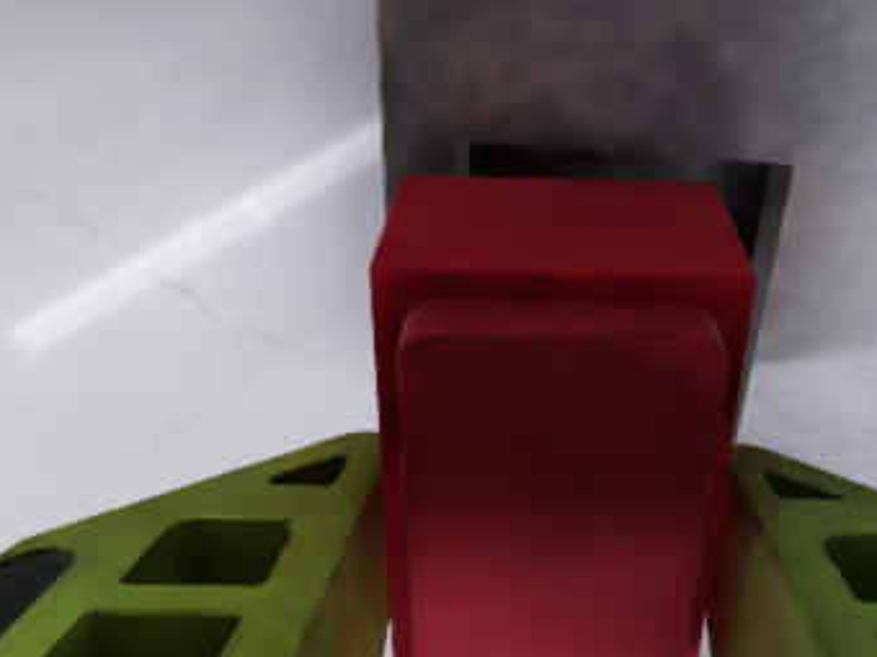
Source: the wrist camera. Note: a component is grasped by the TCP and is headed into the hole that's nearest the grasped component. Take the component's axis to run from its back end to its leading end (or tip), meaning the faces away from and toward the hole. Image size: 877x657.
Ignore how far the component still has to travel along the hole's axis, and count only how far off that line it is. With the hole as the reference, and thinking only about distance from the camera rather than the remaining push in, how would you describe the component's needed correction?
Further from the camera

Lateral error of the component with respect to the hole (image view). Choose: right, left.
Left

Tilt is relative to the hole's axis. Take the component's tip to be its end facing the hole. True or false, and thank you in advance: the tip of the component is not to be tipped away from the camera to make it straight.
True

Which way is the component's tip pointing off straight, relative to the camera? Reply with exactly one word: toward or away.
away

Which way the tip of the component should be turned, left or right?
It should be turned to the right.

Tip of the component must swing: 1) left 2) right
2
